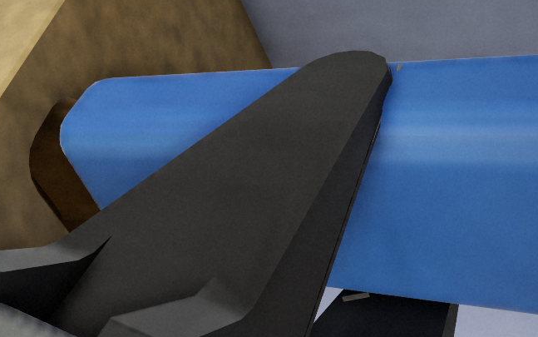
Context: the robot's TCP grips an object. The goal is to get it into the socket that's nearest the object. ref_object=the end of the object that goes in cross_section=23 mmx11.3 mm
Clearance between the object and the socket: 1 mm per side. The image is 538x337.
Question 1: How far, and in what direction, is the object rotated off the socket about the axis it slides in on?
2 degrees clockwise

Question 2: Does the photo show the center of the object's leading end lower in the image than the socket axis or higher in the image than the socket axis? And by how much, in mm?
2.8 mm higher

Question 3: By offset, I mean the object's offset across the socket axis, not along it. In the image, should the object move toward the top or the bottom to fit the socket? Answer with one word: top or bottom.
bottom

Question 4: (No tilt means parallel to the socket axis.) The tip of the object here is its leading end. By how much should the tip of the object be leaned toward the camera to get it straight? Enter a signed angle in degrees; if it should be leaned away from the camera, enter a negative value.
6°

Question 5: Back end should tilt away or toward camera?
away

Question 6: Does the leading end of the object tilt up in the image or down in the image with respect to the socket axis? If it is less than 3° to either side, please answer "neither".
up

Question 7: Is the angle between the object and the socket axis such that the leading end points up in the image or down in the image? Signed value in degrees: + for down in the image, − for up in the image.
-7

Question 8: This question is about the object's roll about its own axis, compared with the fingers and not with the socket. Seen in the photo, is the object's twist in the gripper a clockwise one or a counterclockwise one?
It's a clockwise twist.

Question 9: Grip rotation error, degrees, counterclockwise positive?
-3°

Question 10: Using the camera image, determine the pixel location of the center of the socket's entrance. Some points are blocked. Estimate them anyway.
[97, 197]

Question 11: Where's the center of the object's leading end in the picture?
[107, 173]

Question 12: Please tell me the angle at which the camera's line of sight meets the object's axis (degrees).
49

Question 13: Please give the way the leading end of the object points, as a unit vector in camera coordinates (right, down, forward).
[-0.78, 0.00, 0.63]

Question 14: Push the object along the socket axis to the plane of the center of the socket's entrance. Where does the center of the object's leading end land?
[96, 174]

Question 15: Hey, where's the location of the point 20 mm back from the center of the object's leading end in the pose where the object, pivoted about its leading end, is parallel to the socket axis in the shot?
[264, 156]

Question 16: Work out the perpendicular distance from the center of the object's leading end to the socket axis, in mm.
2.8
